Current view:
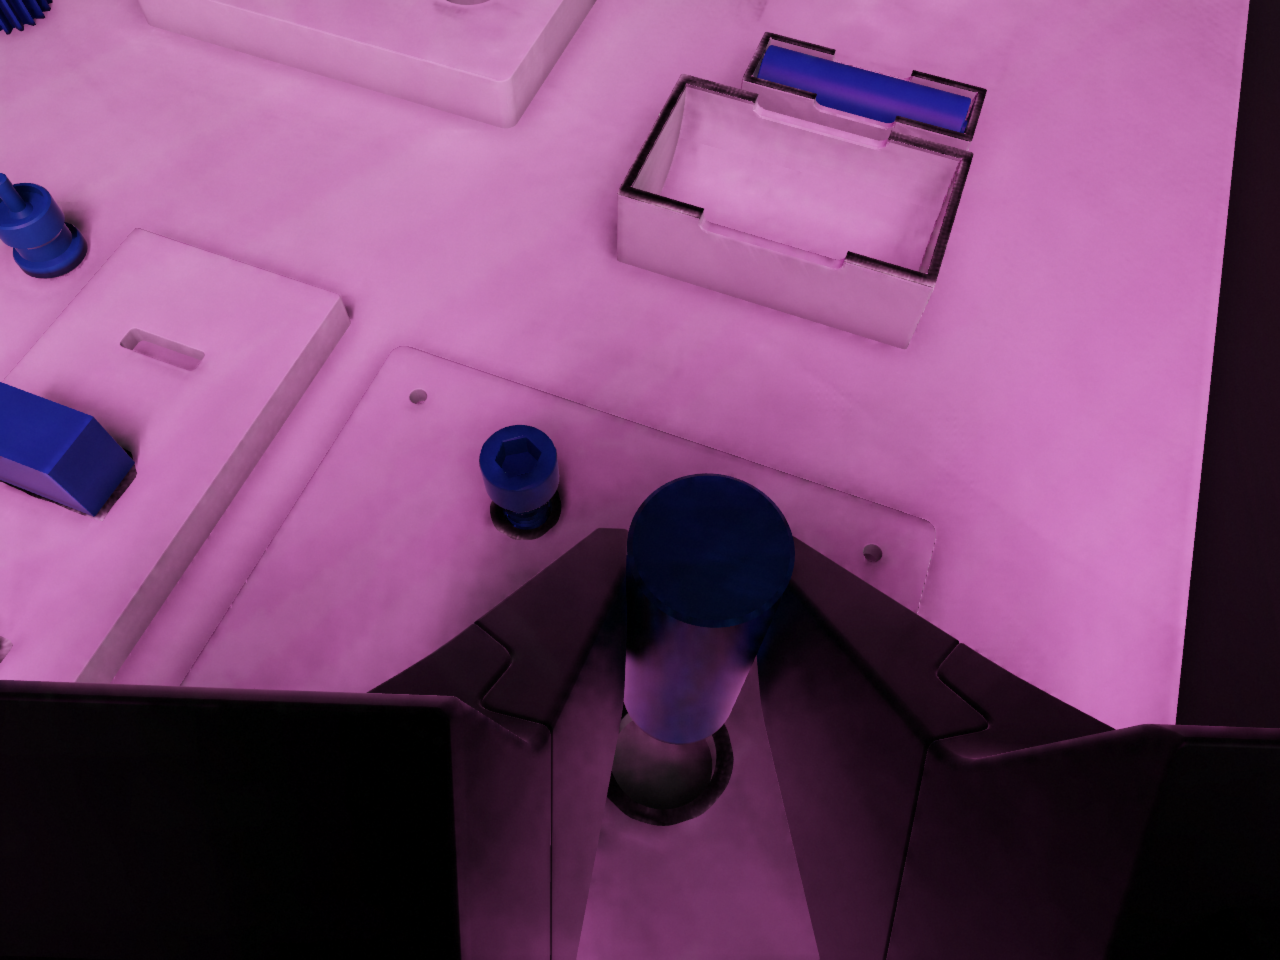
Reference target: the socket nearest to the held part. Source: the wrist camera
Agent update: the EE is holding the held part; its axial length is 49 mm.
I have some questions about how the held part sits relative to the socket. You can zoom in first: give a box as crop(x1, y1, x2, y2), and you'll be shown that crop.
crop(450, 450, 870, 870)
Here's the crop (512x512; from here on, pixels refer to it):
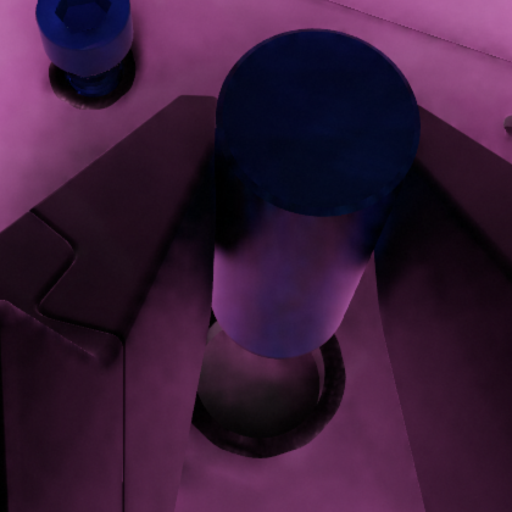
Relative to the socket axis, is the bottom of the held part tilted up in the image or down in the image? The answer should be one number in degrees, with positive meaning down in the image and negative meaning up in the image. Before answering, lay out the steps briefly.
Bottom at (278,290)
30 mm back along its center line: (298,201)
If it were straight, that would be at (297,198)
The difference has a component of 2.9 px down in the image
At about 10.19 px/mm, that's 2.9 / 10.19 = 0.3 mm
Its top leans asin(0.3 / 30) = 1° that way, so its bottom points up in the image
Answer: -1
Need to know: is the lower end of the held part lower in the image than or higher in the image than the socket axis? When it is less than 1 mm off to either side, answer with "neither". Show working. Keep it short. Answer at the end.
Bottom at (278,290), socket at (259,369)
Gap along the axis ≈ 21.1 mm
Pushed straight in, it lands at (269,335)
Its miss has a component of 34.3 px up in the image
Scale that way ≈ 7.7 px/mm
Offset = 34.3 / 7.7 = 4.5 mm
Answer: higher
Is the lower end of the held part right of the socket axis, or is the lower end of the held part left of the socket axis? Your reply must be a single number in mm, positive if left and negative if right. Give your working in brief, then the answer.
Bottom at (278,290), socket at (259,369)
Gap along the axis ≈ 21.1 mm
Pushed straight in, it lands at (269,335)
Its miss has a component of 10.0 px right
Scale that way ≈ 7.61 px/mm
Offset = 10.0 / 7.61 = 1.3 mm
Answer: -1.3
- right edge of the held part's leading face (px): (347,290)
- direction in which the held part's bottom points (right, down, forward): [-0.03, 0.47, 0.88]
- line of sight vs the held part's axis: 16°
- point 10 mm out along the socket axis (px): (263,351)
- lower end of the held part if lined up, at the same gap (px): (267,328)
